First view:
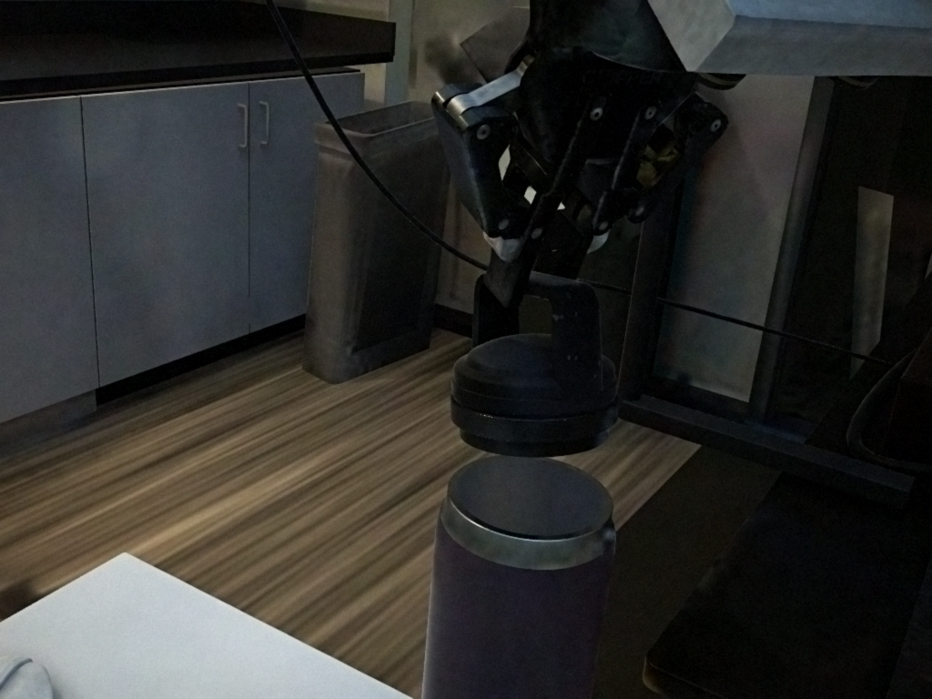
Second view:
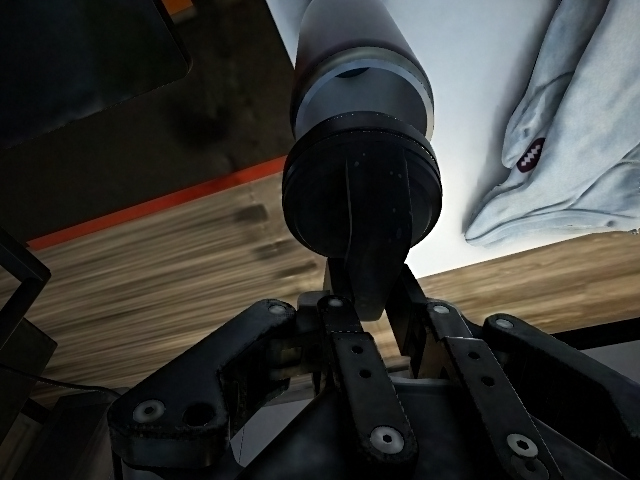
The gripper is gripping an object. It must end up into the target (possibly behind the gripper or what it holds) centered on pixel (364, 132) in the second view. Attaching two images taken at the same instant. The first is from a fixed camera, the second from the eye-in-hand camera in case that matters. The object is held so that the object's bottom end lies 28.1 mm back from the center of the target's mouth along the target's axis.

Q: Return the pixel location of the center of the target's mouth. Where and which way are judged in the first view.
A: [530, 494]
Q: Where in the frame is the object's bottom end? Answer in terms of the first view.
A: [533, 432]
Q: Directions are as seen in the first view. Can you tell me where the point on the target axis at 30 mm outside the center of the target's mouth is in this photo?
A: [537, 437]
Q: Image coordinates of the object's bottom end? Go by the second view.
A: [358, 169]
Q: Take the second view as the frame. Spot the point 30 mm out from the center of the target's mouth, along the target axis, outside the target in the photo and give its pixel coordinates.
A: [369, 158]
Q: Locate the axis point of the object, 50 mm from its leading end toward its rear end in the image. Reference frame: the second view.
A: [364, 244]
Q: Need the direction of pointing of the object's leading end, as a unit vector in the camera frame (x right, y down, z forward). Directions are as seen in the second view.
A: [0.01, -0.77, 0.64]
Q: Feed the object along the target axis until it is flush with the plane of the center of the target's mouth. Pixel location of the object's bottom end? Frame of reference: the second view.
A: [354, 144]
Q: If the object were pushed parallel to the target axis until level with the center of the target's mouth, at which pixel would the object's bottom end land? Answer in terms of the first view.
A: [527, 484]
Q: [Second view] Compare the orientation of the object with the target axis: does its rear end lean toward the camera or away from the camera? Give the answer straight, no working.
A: away
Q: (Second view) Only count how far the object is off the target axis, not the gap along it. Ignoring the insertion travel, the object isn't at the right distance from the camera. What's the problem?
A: It's too far from the camera.
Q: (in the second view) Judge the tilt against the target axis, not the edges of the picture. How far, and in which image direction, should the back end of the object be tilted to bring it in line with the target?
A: 3.1° to the right
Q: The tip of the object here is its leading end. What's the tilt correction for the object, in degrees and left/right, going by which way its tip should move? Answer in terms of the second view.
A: 3.1° left
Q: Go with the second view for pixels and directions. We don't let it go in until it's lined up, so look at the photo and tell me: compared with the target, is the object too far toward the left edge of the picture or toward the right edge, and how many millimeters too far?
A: Toward the left edge, 6.3 mm
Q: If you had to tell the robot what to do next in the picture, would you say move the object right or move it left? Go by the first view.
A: I'd say move it right.
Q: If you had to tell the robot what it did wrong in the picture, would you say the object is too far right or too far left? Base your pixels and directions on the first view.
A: I'd say it's too far left.
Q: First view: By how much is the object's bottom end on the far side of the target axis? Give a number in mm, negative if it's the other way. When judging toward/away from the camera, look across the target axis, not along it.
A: 8.7
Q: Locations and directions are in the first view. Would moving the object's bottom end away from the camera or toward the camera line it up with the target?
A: toward
